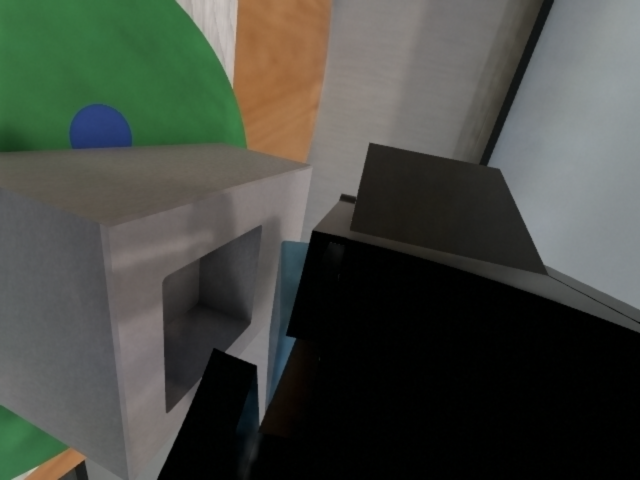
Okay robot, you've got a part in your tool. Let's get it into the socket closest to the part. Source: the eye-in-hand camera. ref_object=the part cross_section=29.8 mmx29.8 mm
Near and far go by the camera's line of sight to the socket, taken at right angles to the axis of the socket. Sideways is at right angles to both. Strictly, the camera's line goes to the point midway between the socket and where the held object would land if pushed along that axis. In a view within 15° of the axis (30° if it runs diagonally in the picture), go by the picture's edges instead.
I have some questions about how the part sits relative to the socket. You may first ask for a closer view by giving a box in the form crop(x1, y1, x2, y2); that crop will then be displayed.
crop(30, 110, 390, 470)
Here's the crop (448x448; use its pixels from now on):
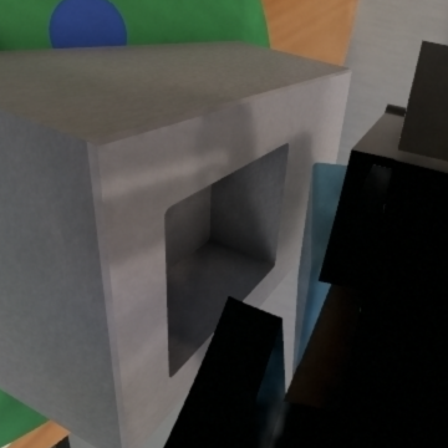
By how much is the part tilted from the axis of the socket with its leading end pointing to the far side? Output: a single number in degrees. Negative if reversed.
-19
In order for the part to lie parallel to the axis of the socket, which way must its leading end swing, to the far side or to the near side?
far side
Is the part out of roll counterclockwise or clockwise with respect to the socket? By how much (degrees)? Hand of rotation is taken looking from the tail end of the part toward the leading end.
counterclockwise, 3 deg
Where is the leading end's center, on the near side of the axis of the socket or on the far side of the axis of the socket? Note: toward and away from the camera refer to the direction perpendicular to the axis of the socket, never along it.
far side
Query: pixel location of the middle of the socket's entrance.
(236, 246)
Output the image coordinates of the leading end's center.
(302, 272)
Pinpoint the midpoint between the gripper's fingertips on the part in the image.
(406, 244)
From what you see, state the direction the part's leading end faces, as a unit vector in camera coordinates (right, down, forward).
[-0.98, -0.11, -0.18]
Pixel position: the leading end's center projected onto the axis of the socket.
(296, 270)
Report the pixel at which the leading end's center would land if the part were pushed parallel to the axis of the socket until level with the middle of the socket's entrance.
(246, 249)
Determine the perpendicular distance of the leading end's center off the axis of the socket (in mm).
4 mm
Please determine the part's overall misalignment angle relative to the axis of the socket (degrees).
26 deg
